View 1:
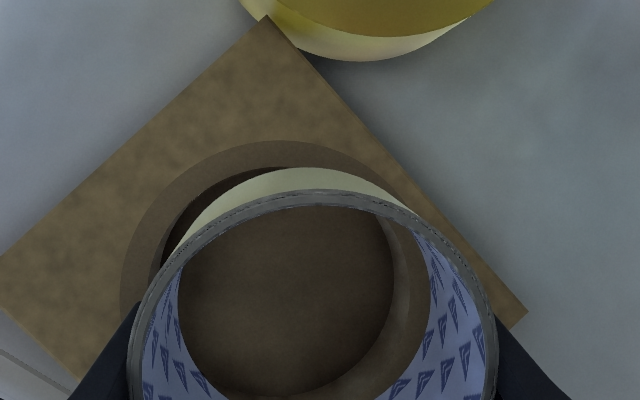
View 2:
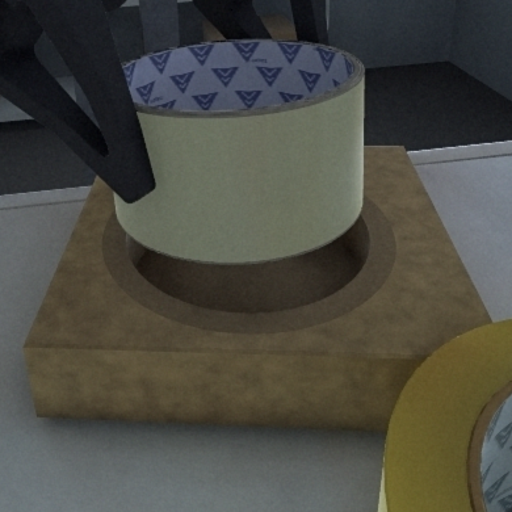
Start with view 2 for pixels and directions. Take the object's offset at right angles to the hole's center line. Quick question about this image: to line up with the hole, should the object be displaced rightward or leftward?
It should be displaced rightward.

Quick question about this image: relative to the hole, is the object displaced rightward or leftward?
It's displaced leftward.

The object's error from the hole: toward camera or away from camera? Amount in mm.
Toward camera, 6.5 mm.

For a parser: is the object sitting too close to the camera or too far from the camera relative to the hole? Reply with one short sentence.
It is too close to the camera.

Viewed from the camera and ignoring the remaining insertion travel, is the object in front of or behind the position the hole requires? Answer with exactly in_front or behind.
in_front

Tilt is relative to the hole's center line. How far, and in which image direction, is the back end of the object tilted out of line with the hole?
2° to the left

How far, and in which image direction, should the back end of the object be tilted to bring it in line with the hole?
2° to the right

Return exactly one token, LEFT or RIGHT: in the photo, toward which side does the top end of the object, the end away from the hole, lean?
LEFT

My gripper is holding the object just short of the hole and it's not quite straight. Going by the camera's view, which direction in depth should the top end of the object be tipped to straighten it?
Toward the camera
